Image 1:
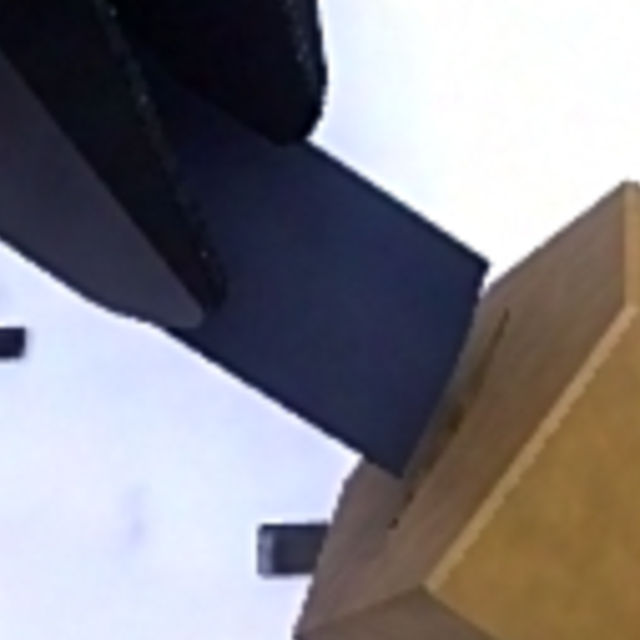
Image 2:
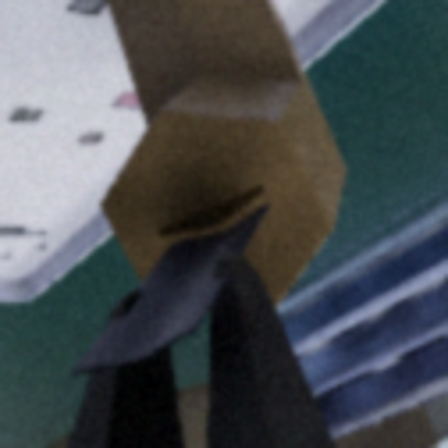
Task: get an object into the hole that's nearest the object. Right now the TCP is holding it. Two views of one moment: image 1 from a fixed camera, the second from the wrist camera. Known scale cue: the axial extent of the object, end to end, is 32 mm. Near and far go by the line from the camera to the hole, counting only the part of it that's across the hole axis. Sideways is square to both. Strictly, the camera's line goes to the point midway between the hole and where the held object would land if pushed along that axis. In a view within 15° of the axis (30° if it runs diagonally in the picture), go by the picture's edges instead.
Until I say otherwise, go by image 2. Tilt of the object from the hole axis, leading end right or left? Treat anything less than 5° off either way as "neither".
neither

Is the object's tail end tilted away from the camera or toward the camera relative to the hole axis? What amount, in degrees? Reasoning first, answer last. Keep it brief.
Leading end at [222, 227]
30 mm back along its center line: [141, 348]
If it were straight, that would be at [159, 336]
The difference has a component of 21.2 px away from the camera
At about 8.87 px/mm, that's 21.2 / 8.87 = 2.4 mm
Its tail end leans asin(2.4 / 30) = 5° that way, so its leading end points toward the camera
Final answer: 5° away

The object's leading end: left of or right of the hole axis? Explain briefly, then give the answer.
Leading end at [222, 227], hole at [213, 217]
Gap along the axis ≈ 2.1 mm
Pushed straight in, it lands at [225, 222]
Its miss has a component of 12.8 px right
Scale that way ≈ 7.26 px/mm
Offset = 12.8 / 7.26 = 1.8 mm
Final answer: Right

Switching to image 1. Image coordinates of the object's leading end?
[454, 363]

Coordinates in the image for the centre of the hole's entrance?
[462, 408]

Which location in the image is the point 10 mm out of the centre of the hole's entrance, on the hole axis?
[322, 304]

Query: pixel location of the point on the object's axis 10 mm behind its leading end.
[307, 268]

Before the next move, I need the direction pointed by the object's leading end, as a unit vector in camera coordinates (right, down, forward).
[0.83, 0.54, 0.11]

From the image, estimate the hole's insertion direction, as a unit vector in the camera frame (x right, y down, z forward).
[0.80, 0.60, 0.05]

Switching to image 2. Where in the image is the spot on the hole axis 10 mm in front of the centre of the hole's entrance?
[196, 245]

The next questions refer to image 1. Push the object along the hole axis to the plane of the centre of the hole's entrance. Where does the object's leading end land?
[482, 384]

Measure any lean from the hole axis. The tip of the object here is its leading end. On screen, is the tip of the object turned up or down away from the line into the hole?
up

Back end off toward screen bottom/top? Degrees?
Toward screen bottom, 4°

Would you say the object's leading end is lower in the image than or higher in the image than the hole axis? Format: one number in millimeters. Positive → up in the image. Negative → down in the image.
+1.7

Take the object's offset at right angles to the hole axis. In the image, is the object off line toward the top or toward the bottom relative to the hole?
Toward the top
